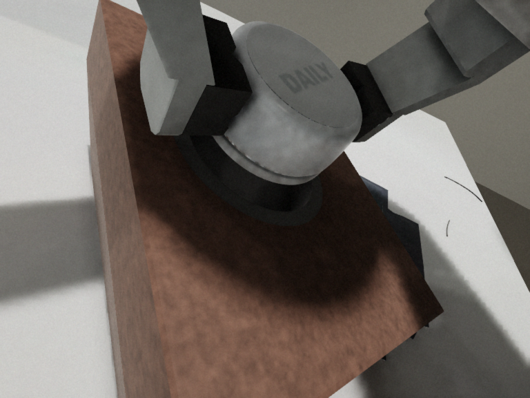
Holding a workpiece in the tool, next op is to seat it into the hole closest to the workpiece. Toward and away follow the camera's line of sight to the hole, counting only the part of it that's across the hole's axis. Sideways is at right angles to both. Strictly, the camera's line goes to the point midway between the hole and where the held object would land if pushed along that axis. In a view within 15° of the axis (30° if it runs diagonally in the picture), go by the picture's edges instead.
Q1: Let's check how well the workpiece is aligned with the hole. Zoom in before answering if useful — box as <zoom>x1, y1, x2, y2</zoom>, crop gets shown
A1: <zoom>70, 0, 370, 300</zoom>
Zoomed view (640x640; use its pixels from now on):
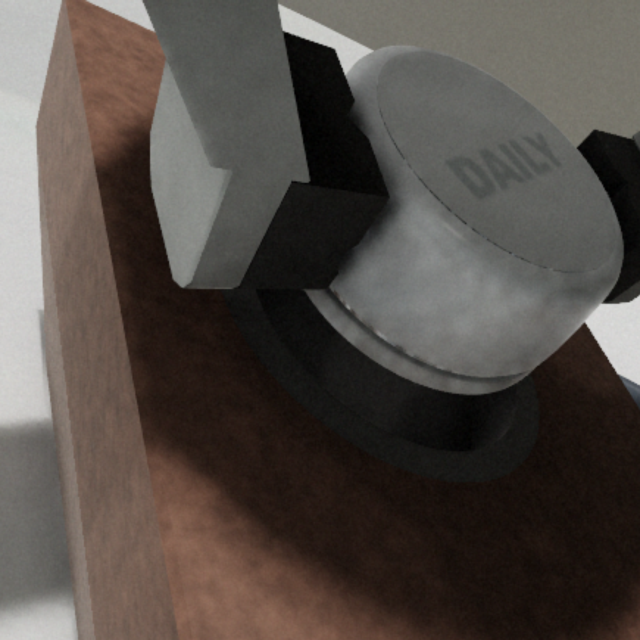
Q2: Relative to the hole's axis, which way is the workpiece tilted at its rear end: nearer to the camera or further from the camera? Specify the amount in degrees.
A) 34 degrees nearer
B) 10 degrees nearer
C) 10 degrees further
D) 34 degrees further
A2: B
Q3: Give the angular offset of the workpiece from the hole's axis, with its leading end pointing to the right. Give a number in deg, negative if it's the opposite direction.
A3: 1
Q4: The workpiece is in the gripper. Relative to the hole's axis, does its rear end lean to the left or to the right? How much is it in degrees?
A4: 1 degree left
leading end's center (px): (423, 268)
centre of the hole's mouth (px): (399, 319)
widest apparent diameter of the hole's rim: 319 px
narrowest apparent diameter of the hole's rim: 167 px
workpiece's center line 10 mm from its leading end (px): (463, 214)
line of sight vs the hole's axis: 59 degrees
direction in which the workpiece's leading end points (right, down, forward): [-0.49, 0.47, 0.74]
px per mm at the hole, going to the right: 6.9
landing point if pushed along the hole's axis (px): (386, 314)
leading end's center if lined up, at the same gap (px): (436, 274)
